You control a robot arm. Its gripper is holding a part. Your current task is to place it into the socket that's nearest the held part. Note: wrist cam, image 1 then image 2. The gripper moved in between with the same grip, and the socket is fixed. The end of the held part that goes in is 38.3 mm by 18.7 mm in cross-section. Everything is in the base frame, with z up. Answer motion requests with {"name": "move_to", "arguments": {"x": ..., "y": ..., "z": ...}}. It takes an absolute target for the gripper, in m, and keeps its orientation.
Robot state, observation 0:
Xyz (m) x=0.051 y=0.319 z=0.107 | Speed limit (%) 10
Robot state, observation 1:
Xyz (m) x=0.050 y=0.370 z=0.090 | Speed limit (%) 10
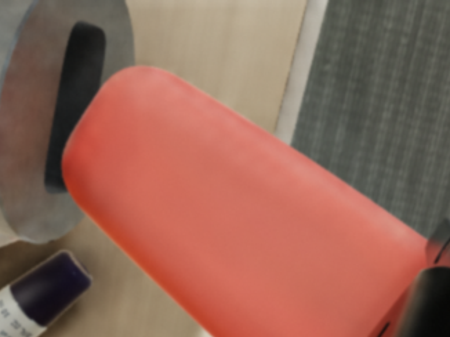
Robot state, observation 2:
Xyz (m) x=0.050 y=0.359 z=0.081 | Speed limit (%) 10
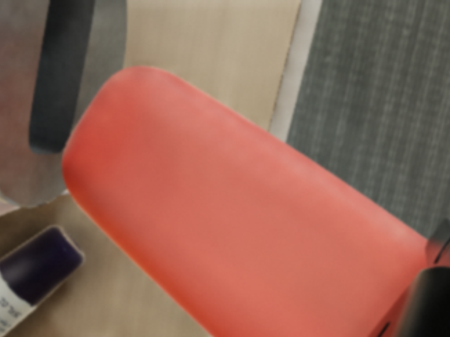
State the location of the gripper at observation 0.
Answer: x=0.051 y=0.319 z=0.107
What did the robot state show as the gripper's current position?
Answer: x=0.050 y=0.359 z=0.081
